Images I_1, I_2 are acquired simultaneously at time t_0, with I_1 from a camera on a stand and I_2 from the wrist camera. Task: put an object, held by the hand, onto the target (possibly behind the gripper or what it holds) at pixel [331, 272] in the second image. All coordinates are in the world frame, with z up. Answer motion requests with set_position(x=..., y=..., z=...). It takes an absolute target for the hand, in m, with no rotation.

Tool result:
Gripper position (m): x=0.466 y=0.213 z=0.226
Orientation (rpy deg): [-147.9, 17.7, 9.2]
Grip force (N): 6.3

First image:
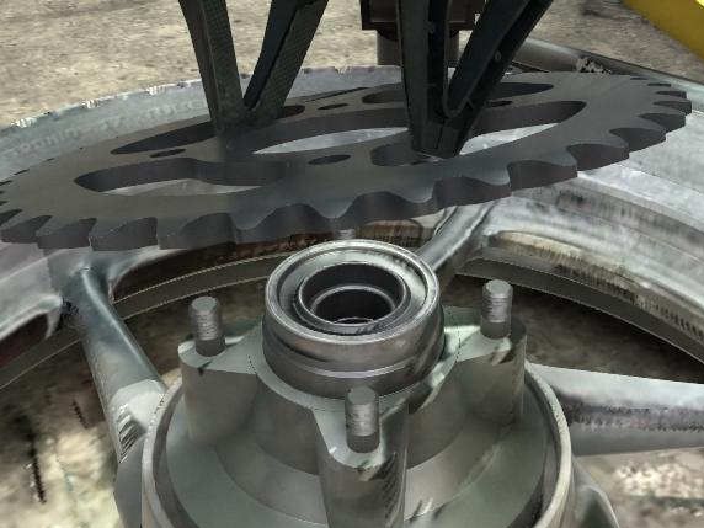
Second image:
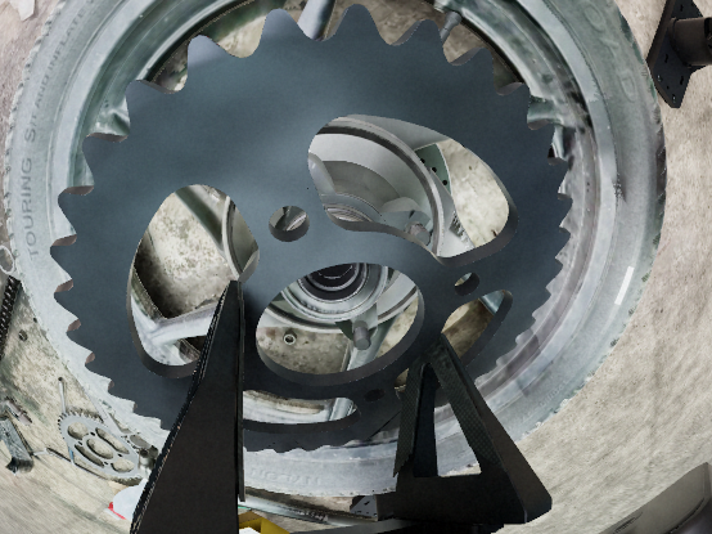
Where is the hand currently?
x=0.466 y=0.213 z=0.226
